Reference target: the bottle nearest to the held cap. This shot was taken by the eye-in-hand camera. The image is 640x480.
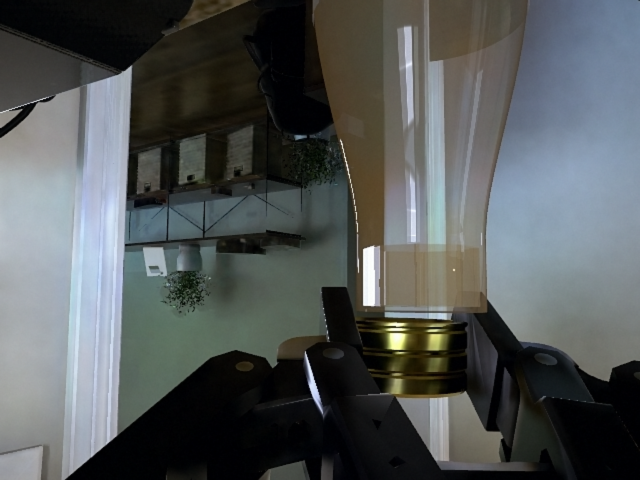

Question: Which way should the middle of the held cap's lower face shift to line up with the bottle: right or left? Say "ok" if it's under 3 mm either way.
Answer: right
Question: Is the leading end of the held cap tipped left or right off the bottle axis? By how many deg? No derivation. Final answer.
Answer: right, 0.9°
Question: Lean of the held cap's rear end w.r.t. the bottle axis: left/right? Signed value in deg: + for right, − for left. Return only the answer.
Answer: -0.9
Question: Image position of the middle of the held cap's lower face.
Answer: (403, 319)
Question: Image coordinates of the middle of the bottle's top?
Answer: (420, 311)
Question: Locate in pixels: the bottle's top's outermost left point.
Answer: (355, 310)
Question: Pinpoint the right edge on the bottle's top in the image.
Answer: (487, 311)
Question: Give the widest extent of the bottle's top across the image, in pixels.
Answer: 131 px
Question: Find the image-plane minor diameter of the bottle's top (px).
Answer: 3 px
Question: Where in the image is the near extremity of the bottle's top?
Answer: (421, 313)
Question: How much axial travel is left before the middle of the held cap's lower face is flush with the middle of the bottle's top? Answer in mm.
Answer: 3 mm
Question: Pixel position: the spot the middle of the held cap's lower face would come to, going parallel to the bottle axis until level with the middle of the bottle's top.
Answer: (403, 309)
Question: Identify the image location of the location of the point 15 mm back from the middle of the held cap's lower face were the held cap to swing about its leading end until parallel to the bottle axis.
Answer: (404, 374)
